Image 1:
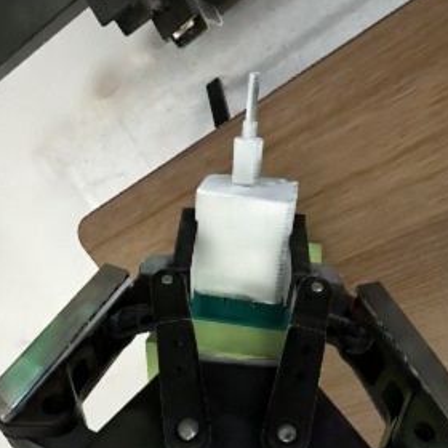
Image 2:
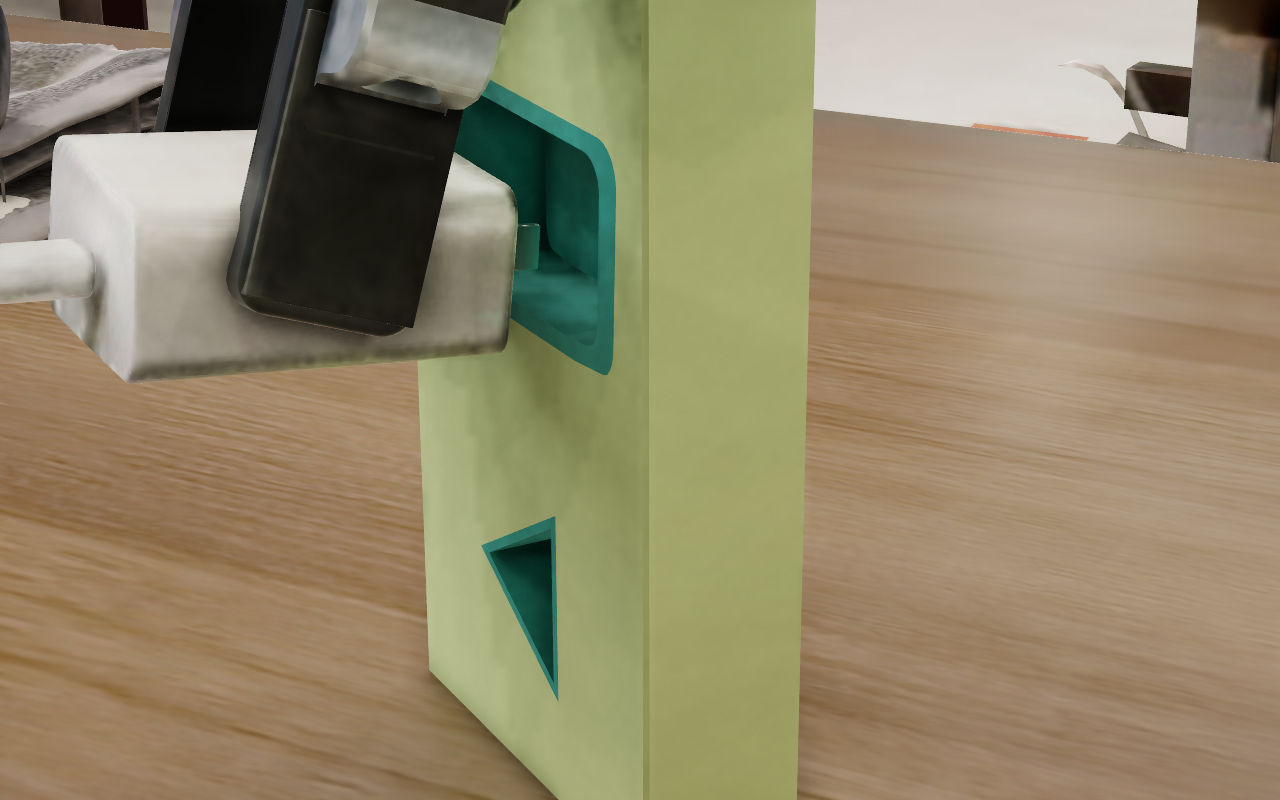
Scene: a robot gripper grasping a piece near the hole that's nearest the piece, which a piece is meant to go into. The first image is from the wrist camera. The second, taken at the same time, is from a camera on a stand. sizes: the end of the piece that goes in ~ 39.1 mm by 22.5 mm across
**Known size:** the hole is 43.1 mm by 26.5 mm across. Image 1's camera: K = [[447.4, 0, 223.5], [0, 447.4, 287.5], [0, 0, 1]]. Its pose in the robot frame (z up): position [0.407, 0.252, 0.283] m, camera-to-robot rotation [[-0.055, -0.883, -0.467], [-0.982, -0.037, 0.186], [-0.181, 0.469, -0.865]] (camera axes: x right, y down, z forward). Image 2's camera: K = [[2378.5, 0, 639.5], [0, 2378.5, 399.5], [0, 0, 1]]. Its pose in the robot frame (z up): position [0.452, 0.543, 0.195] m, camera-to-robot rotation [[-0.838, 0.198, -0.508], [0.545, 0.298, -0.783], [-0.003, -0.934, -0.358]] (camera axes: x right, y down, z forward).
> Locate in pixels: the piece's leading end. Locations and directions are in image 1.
(239, 301)
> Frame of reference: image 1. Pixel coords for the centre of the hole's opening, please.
(239, 306)
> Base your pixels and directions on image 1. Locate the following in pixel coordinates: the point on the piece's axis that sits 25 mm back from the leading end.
(242, 255)
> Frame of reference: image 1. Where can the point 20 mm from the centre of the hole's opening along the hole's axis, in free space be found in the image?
(240, 267)
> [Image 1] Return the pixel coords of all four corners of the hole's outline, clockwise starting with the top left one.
(200, 288), (287, 297), (283, 327), (186, 315)
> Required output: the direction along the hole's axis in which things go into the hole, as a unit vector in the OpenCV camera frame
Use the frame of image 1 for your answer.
[-0.02, 0.88, 0.48]
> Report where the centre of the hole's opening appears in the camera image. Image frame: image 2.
(522, 214)
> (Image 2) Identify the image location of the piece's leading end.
(518, 234)
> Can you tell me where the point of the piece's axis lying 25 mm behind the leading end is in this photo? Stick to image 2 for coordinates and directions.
(336, 243)
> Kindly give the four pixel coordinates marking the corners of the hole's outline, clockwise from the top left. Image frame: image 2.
(451, 79), (597, 152), (599, 357), (457, 265)
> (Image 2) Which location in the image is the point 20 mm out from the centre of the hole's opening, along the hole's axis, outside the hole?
(380, 236)
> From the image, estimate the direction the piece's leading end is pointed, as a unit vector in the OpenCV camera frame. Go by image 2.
[0.89, -0.08, 0.44]
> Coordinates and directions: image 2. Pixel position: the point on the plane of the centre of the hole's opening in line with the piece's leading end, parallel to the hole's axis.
(524, 233)
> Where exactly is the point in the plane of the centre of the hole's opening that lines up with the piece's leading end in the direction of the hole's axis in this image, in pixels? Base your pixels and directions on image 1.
(239, 303)
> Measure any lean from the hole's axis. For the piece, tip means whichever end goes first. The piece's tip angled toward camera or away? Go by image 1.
away
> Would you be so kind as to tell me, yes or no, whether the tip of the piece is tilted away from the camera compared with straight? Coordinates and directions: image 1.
Yes
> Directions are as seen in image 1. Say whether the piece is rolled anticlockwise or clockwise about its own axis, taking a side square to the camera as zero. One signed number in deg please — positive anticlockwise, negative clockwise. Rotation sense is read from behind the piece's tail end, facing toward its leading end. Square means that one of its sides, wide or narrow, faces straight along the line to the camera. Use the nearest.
-5
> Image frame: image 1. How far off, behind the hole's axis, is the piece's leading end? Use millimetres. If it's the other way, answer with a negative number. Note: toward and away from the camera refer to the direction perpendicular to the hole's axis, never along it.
2.5
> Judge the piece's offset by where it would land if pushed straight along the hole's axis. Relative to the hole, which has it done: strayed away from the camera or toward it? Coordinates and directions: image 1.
away
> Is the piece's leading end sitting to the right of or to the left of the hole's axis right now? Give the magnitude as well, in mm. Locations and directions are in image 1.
0.1 mm left
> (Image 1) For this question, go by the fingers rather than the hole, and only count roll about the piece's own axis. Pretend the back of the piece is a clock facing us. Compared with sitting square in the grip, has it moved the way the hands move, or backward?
It has moved the way the hands move, 7°.
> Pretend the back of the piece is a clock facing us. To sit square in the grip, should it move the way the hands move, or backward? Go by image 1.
It should move backward, 7°.
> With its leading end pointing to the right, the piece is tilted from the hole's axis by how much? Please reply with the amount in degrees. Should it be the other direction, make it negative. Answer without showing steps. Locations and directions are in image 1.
-1
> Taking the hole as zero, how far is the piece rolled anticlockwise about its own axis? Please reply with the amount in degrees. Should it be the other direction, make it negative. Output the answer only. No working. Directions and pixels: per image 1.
1
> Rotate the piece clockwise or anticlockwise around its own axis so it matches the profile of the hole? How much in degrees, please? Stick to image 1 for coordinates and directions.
1° clockwise
